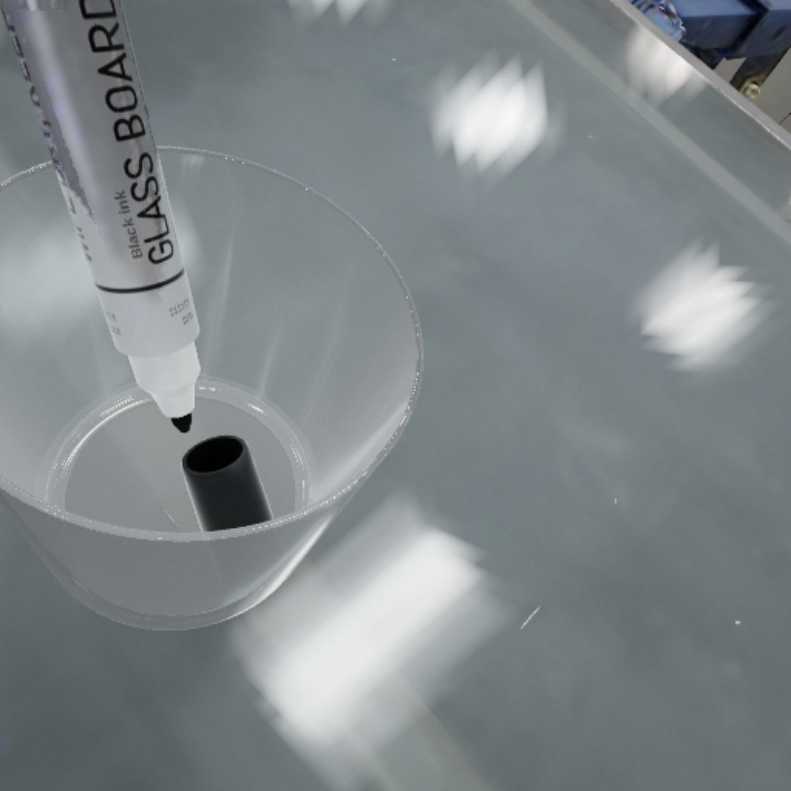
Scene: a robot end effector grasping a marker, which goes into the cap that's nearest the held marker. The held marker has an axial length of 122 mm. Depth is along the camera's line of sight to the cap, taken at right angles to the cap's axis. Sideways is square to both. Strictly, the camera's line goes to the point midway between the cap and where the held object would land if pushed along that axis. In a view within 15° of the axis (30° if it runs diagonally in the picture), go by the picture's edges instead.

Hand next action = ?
Tilt the marker's rear end 3° to the left and 6° further from the camera, pivoting on its leading end. Shift the marker 4.3 mm to the right and 4.9 mm further from the camera. Then slide it straight in.

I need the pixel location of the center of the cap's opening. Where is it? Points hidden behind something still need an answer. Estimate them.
[214, 454]

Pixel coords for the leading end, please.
[185, 431]

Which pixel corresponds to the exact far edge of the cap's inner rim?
[209, 440]

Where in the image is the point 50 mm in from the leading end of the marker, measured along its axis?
[119, 203]

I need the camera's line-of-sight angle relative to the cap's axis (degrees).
57°

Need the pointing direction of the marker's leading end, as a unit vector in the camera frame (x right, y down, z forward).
[0.01, 0.81, 0.59]

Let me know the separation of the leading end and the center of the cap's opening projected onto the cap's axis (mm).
11.4 mm

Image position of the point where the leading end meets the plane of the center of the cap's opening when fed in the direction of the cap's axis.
[200, 471]
